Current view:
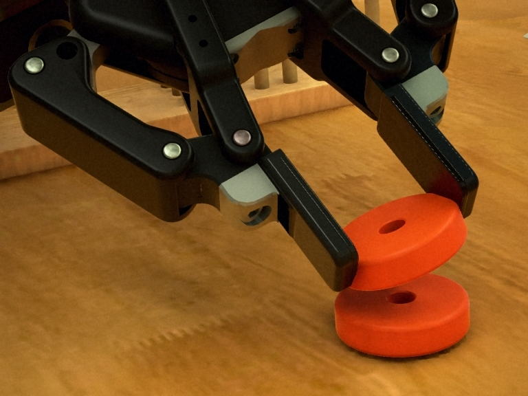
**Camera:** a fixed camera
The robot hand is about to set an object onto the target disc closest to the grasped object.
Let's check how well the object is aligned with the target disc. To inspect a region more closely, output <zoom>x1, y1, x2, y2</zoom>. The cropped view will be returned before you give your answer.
<zoom>238, 106, 528, 396</zoom>
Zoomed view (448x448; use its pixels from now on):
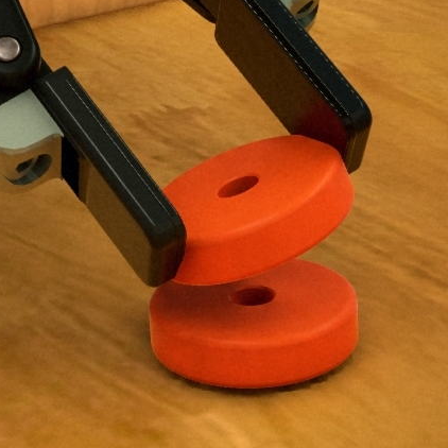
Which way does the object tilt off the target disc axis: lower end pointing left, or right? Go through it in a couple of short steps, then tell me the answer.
Lower end at (256, 231)
10 mm back along its center line: (236, 183)
If it were straight, that would be at (254, 179)
The difference has a component of 18.0 px left
At about 5.69 px/mm, that's 18.0 / 5.69 = 3.2 mm
Its top leans asin(3.2 / 10) = 19° that way, so its lower end points right
Answer: Right
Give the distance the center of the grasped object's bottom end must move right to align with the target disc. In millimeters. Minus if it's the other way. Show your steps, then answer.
Lower end at (256, 231), target disc at (252, 295)
Gap along the axis ≈ 13.2 mm
Pushed straight on, it lands at (259, 298)
Its miss has a component of 7.4 px right
Scale that way ≈ 5.56 px/mm
Offset = 7.4 / 5.56 = 1.3 mm
Answer: -1.3
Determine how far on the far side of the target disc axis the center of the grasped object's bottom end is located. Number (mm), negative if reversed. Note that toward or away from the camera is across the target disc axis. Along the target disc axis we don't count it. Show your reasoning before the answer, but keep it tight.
Lower end at (256, 231), target disc at (252, 295)
Gap along the axis ≈ 13.2 mm
Pushed straight on, it lands at (259, 298)
Its miss has a component of 3.4 px towards the camera
Scale that way ≈ 2.38 px/mm
Offset = 3.4 / 2.38 = 1.4 mm
Answer: -1.4
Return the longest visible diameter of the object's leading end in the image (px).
211
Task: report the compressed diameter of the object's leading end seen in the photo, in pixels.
84
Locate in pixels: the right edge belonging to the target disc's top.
(357, 291)
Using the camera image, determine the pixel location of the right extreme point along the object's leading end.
(356, 196)
